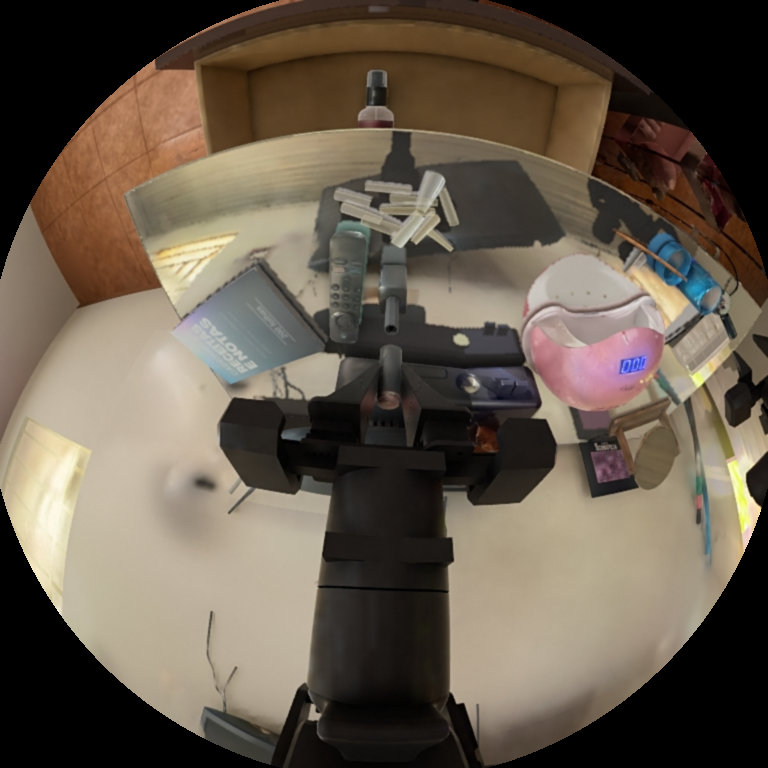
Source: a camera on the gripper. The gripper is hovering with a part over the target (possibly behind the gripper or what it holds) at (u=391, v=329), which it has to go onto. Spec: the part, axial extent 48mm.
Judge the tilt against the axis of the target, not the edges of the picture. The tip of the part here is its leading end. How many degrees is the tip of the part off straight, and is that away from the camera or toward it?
7°, toward the camera
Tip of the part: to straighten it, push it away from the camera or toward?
Away
